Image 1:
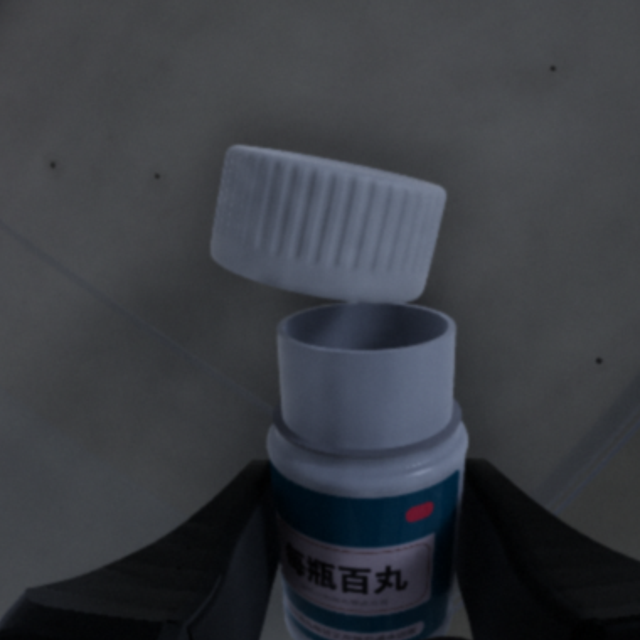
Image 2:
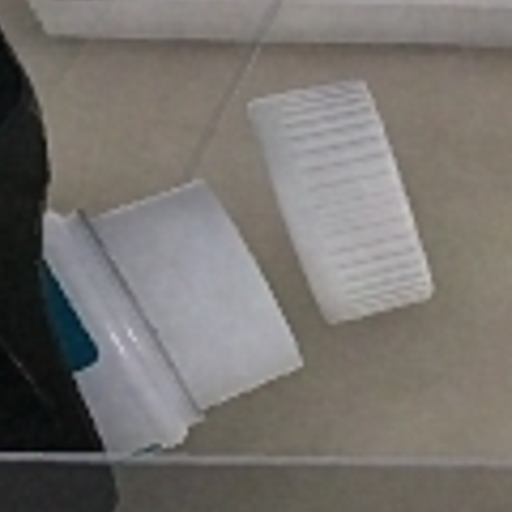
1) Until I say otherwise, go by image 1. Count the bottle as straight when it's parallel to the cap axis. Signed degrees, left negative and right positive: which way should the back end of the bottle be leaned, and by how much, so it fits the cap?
-13°
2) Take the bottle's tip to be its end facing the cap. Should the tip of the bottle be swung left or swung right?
It should be swung right.
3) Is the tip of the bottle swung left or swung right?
It's swung left.
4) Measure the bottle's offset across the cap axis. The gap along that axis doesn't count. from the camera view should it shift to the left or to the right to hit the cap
to the left
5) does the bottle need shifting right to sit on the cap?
no
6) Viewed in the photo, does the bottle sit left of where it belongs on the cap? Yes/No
No
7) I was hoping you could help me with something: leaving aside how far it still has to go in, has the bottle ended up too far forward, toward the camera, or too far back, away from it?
back
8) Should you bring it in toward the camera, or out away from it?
In toward the camera
